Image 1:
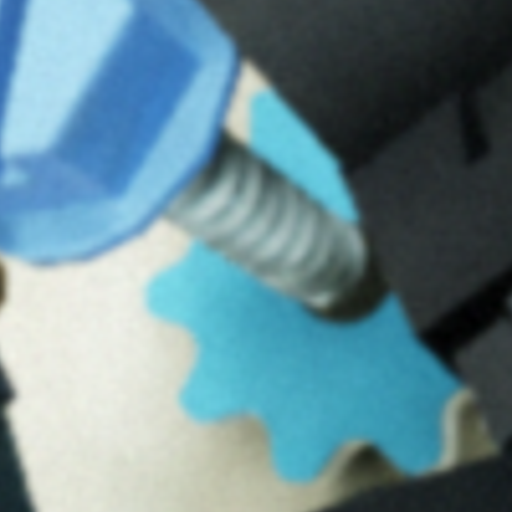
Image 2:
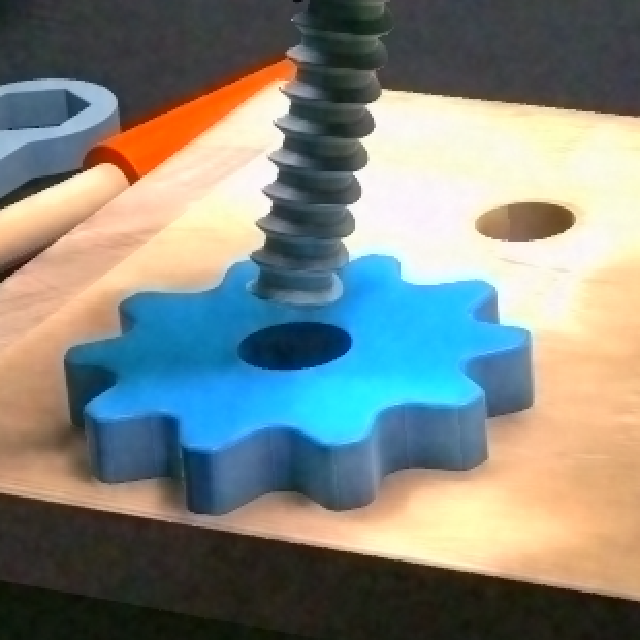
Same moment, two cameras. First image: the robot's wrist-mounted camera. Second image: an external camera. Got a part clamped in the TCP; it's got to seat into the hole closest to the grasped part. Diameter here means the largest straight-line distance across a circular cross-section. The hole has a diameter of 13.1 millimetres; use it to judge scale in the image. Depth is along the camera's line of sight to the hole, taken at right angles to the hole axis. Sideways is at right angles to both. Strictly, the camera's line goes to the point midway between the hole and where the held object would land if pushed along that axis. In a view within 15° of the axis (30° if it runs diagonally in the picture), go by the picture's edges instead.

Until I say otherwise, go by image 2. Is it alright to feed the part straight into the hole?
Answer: No. Swing the part's back end 15° left and 4° closer to the camera, pivoting on its leading end. Then push it straight in.

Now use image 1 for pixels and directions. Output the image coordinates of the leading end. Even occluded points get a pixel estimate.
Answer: (329, 263)

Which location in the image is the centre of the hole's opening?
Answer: (343, 271)

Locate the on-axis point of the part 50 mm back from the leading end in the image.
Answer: (74, 81)

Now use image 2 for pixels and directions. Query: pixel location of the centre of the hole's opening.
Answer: (294, 345)

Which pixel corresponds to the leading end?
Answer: (291, 300)

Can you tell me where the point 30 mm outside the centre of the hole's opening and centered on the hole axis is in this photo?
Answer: (271, 102)

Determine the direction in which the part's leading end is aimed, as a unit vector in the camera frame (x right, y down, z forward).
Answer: [-0.17, 0.90, 0.39]

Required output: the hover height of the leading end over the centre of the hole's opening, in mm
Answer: 5.7 mm

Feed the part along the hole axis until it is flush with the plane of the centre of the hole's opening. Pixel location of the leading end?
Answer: (295, 345)

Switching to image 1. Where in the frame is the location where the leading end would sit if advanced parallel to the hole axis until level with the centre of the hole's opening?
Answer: (342, 271)
